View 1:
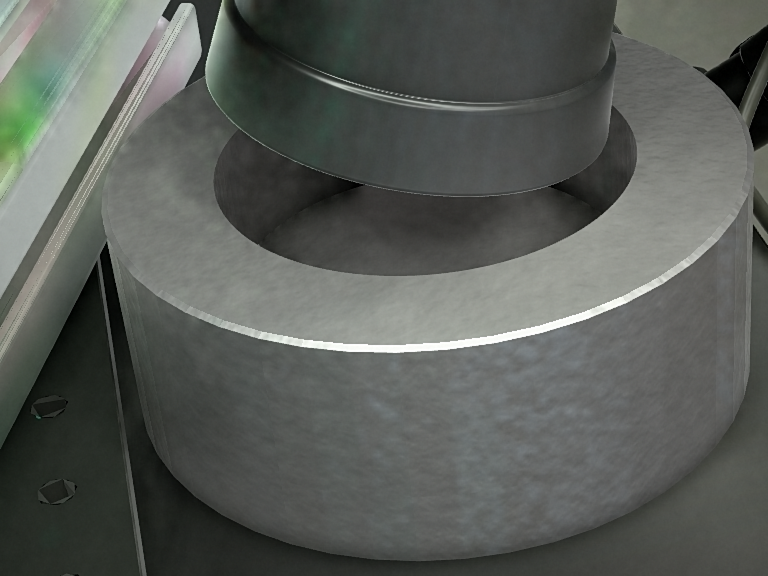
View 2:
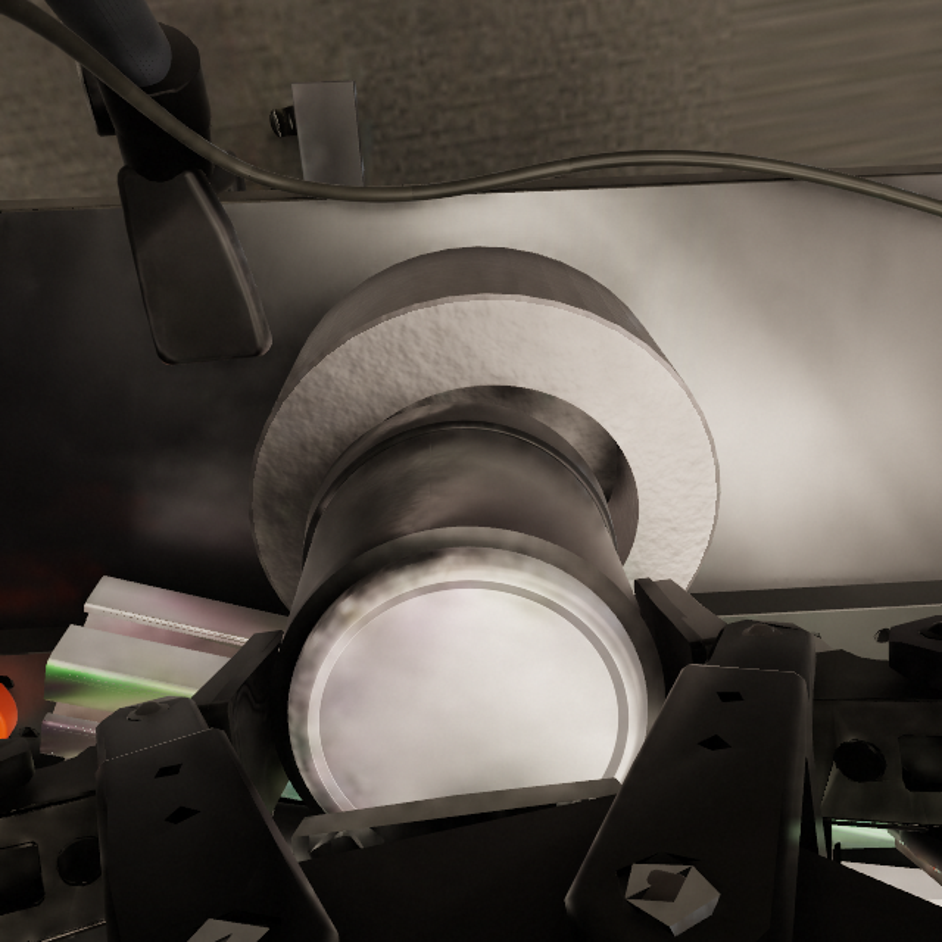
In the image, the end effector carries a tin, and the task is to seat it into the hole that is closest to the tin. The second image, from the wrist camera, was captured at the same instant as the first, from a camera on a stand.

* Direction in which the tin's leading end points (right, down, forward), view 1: [-0.15, 0.84, 0.52]
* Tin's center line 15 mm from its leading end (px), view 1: (420, 22)
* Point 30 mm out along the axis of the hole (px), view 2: (492, 601)
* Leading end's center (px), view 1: (407, 96)
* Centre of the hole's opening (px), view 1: (423, 156)
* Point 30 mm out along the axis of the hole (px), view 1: (410, 9)
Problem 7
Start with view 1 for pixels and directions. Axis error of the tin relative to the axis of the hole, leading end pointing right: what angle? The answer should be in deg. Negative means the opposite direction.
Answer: -14
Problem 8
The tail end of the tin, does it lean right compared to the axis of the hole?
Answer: Yes
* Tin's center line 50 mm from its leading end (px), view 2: (461, 653)
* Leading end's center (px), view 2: (459, 550)
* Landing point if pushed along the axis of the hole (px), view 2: (458, 529)
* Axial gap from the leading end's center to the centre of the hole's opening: 9.2 mm
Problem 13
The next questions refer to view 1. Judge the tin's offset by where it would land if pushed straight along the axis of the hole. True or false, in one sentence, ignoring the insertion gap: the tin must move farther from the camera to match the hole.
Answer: False, it must not move farther from the camera.
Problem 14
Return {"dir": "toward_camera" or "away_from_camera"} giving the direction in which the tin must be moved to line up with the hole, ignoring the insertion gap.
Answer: {"dir": "toward_camera"}
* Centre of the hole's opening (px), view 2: (485, 525)
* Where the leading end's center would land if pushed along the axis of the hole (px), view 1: (411, 139)
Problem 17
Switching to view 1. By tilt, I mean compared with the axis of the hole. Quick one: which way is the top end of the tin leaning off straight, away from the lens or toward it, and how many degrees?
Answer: Away from the lens, 2°
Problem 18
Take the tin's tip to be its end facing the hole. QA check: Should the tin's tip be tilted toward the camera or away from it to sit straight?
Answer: The tip should be tilted 2° away from the camera.
